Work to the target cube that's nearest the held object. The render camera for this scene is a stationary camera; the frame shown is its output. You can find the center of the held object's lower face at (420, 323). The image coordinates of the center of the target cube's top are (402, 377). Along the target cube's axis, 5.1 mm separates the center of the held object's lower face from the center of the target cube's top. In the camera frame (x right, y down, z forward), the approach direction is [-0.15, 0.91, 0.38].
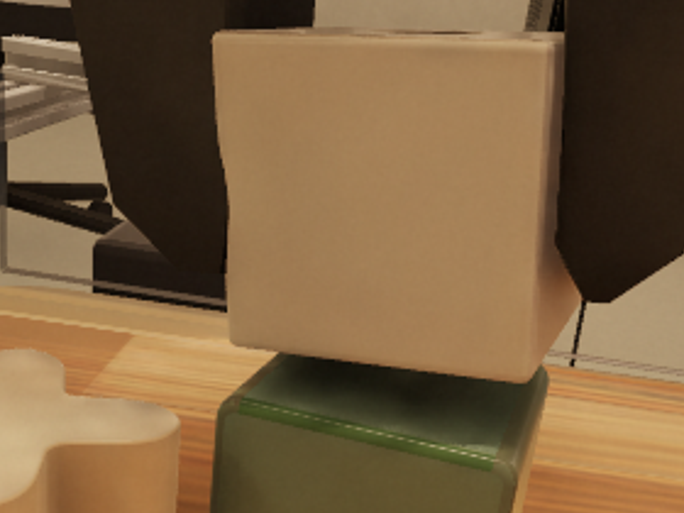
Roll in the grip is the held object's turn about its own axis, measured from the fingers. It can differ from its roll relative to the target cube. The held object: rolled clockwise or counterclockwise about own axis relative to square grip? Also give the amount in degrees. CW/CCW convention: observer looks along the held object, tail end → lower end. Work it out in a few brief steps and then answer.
Across its lower end, its midline runs from (290, 308) to (560, 339)
Square in the fingers, that would run from (284, 312) to (562, 334)
So it's rolled about 6° clockwise
=> 6° clockwise
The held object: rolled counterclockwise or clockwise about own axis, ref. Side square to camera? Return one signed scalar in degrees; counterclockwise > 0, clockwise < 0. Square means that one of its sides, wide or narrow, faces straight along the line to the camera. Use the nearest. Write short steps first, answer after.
Across its lower end, its midline runs from (290, 308) to (560, 339)
Square to the camera, that would run from (277, 321) to (562, 325)
So it's rolled about 18° clockwise
=> -18
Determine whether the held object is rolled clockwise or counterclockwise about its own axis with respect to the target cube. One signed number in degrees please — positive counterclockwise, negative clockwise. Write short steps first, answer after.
Across its lower end, its midline runs from (290, 308) to (560, 339)
Matched to the target cube, that would run from (285, 312) to (562, 334)
So it's rolled about 6° clockwise
=> -6
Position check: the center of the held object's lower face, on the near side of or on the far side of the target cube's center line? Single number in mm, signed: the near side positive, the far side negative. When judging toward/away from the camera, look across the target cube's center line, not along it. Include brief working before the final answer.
Lower end at (420, 323), target cube at (402, 377)
Gap along the axis ≈ 5.1 mm
Pushed straight on, it lands at (413, 367)
Its miss has a component of 11.1 px to the far side
Scale that way ≈ 3.44 px/mm
Offset = 11.1 / 3.44 = 3.2 mm
=> -3.2
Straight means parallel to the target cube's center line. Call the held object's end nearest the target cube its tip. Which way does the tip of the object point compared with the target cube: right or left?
Right
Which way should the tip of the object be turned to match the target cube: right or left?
Left
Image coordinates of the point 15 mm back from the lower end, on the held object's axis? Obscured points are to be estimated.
(421, 181)
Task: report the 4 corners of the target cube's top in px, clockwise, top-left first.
(215, 396), (316, 310), (551, 361), (518, 466)
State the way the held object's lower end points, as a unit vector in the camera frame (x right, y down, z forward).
[-0.02, 0.93, 0.36]
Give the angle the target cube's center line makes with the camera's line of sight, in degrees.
68
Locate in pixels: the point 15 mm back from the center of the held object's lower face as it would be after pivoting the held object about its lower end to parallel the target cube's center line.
(441, 183)
